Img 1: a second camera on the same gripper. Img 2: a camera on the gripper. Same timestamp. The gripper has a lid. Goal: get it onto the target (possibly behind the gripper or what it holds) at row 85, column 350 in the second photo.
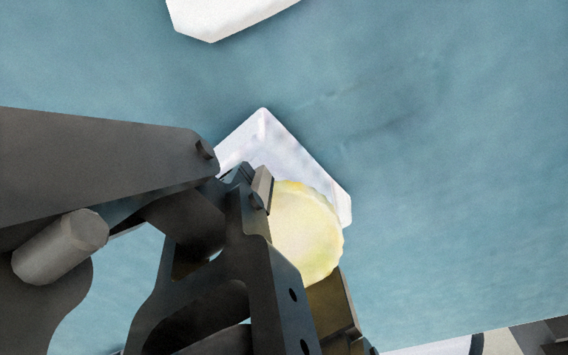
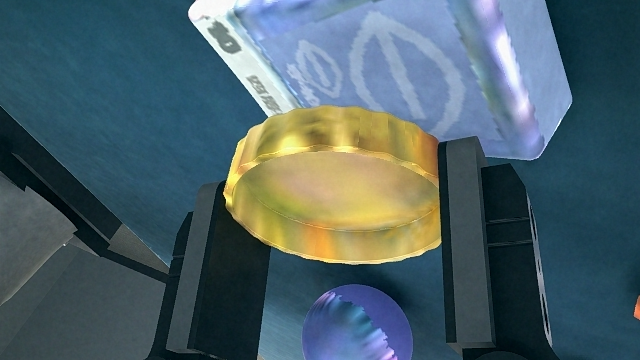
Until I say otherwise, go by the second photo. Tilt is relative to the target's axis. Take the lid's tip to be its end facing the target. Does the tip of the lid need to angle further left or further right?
Further right
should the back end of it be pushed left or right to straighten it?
left
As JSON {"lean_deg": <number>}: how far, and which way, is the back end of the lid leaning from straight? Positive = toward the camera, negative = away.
{"lean_deg": 8}
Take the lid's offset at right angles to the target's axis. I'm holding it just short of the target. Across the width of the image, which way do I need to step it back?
To the left.
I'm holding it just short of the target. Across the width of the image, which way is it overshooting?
To the right.
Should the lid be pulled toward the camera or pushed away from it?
pulled
